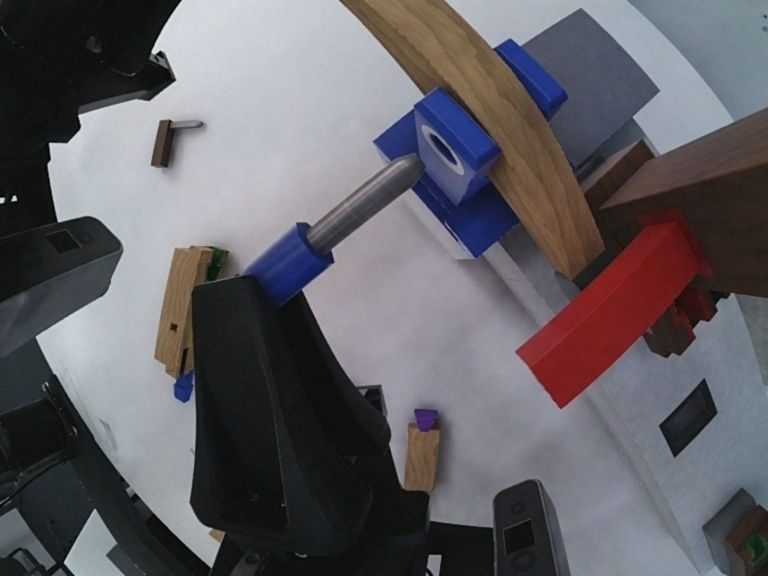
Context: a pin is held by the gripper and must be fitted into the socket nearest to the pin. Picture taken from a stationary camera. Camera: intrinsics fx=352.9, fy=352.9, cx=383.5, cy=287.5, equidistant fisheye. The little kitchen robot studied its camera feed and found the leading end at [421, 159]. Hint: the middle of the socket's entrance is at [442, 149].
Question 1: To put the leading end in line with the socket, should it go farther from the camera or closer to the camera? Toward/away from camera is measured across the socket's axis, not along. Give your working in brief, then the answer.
Leading end at [421, 159], socket at [442, 149]
Gap along the axis ≈ 5.0 mm
Pushed straight in, it lands at [436, 147]
Its miss has a component of 3.0 px farther from the camera
Scale that way ≈ 0.86 px/mm
Offset = 3.0 / 0.86 = 3.5 mm
So: Closer
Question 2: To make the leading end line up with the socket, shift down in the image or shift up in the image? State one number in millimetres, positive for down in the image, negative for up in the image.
+1.4
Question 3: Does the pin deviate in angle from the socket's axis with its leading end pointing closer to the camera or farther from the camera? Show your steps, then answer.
If it were straight, the pin would be seen about 81° from end-on
It's seen about 89° from end-on
Its back end leans 89 - 81 = 8° farther from the camera, so its leading end points closer to the camera
So: Closer
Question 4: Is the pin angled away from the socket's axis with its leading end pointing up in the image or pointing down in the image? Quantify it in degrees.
3 degrees down
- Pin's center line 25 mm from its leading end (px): [342, 220]
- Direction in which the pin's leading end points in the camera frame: [0.78, -0.56, -0.28]
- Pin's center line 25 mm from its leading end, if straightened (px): [343, 225]
